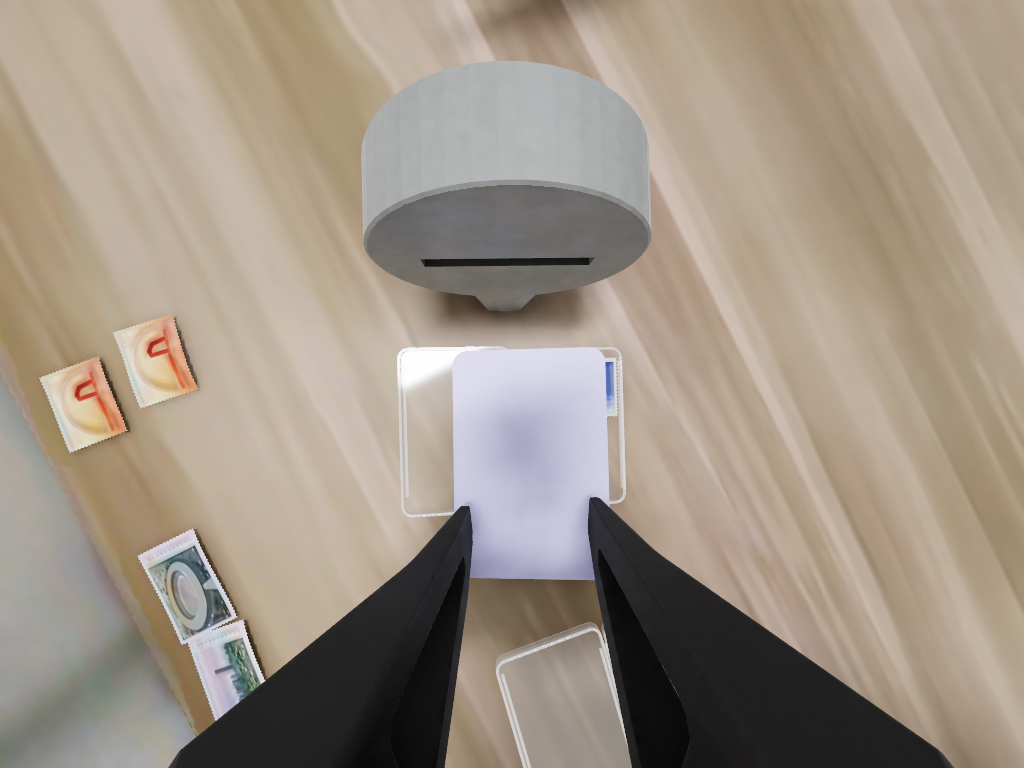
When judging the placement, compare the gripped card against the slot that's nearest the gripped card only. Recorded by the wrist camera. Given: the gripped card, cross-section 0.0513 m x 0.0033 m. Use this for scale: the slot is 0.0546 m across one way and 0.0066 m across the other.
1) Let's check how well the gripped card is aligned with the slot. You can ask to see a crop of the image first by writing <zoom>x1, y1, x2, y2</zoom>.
<zoom>300, 200, 750, 650</zoom>
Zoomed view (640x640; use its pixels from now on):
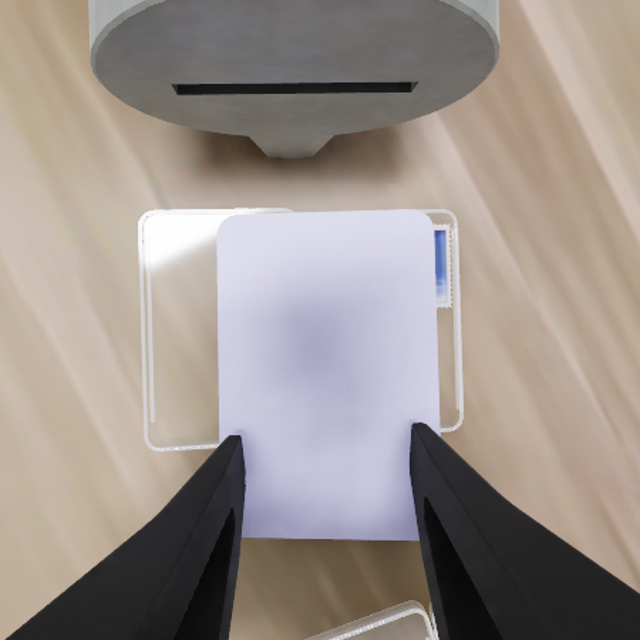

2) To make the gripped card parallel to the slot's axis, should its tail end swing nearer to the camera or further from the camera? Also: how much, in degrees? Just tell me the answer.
Further, 2 deg

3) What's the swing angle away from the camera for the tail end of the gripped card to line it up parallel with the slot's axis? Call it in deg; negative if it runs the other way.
2

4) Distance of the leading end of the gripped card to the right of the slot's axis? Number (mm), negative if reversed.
5.6

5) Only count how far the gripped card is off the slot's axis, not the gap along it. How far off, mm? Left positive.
-5.6 mm

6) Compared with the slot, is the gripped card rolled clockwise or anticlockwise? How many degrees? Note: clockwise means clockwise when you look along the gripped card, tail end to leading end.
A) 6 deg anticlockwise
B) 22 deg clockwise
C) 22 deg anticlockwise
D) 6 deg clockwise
A

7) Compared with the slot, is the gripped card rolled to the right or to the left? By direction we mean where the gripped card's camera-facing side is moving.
Left

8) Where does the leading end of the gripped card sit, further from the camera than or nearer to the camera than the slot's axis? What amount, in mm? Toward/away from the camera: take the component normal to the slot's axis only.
Further, 6.8 mm

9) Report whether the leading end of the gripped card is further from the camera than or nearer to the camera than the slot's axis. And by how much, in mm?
Further, 6.8 mm

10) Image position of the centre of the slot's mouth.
(295, 88)

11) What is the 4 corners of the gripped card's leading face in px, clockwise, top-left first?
(222, 214), (426, 208), (424, 210), (226, 216)

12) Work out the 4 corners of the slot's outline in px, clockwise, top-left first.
(170, 84), (419, 81), (411, 92), (177, 95)

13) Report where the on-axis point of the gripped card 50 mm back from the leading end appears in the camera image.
(327, 423)

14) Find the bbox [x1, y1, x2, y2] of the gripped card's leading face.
[222, 208, 426, 216]

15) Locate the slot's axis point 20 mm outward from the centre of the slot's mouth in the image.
(298, 176)

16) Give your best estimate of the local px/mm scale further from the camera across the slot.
1.6

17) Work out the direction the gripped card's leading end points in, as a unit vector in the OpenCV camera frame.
[-0.02, -1.00, 0.04]

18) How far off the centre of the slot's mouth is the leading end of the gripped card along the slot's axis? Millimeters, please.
27.6 mm

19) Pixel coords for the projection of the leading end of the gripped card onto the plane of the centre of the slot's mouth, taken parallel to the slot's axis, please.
(320, 98)

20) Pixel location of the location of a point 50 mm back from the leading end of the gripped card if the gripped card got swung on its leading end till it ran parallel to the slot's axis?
(328, 421)
